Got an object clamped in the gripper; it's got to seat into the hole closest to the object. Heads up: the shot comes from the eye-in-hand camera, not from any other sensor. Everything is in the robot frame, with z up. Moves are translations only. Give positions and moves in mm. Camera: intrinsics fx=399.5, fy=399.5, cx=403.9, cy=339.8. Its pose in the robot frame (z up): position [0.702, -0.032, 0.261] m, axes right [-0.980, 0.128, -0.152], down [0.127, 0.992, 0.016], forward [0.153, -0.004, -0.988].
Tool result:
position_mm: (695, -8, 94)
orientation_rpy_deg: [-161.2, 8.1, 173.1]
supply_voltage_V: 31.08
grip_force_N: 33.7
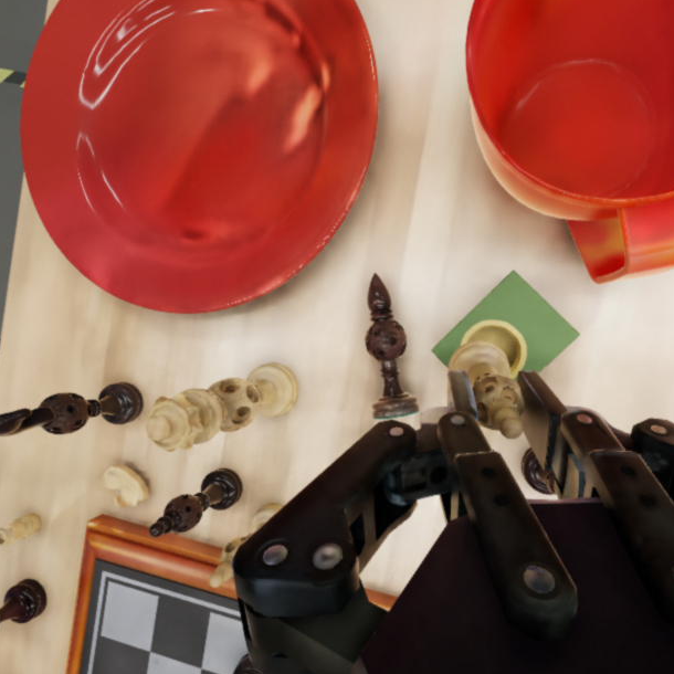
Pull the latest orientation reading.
[-161.2, 8.1, 173.1]
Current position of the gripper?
(695, -8, 94)
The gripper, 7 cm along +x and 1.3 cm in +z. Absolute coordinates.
(765, -8, 107)
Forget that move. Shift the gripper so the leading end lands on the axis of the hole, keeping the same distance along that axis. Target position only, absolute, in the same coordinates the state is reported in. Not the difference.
(685, -14, 94)
